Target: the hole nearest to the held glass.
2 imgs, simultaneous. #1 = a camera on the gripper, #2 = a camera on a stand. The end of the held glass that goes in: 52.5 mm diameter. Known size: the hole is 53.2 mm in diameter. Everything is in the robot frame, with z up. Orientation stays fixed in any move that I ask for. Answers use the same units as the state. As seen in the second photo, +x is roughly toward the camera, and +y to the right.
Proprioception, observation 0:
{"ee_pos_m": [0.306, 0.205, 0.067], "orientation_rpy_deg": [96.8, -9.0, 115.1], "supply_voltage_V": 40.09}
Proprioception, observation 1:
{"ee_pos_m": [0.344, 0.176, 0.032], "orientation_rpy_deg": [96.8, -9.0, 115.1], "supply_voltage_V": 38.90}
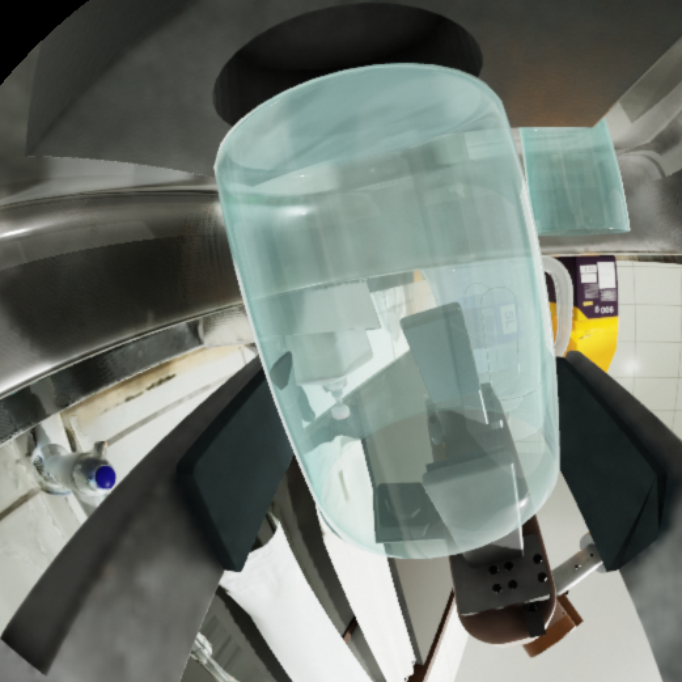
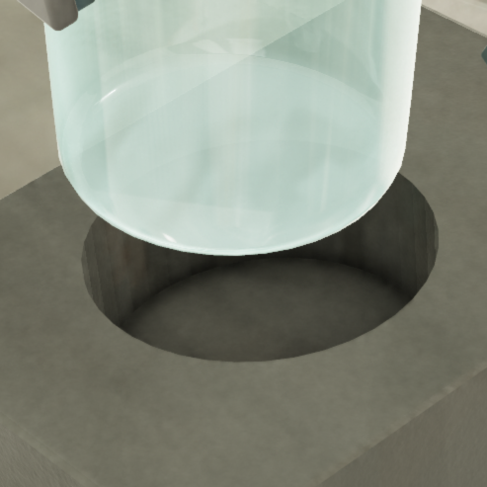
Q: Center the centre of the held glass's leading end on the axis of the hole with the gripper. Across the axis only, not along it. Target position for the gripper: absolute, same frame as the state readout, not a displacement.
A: [0.350, 0.178, 0.032]
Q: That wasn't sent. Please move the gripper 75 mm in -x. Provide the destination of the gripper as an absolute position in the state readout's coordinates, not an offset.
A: [0.269, 0.176, 0.032]
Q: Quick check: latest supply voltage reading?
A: 38.90 V
